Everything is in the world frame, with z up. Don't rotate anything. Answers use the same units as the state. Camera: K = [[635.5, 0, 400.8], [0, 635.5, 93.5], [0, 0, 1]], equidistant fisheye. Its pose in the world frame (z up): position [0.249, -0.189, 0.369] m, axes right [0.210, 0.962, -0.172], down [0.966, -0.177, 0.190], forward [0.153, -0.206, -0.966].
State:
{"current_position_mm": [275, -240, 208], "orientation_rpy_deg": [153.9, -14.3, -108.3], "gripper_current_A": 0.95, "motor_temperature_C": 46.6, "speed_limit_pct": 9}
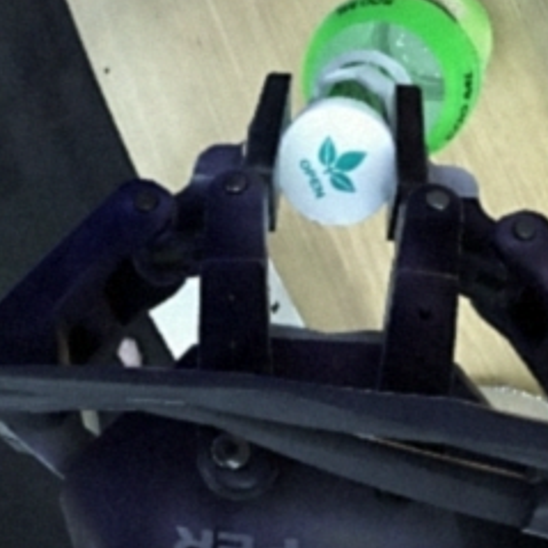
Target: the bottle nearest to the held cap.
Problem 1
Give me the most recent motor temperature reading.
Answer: 46.6 C
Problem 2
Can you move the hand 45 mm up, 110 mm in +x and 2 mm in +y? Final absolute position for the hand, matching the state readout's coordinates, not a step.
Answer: [385, -238, 253]
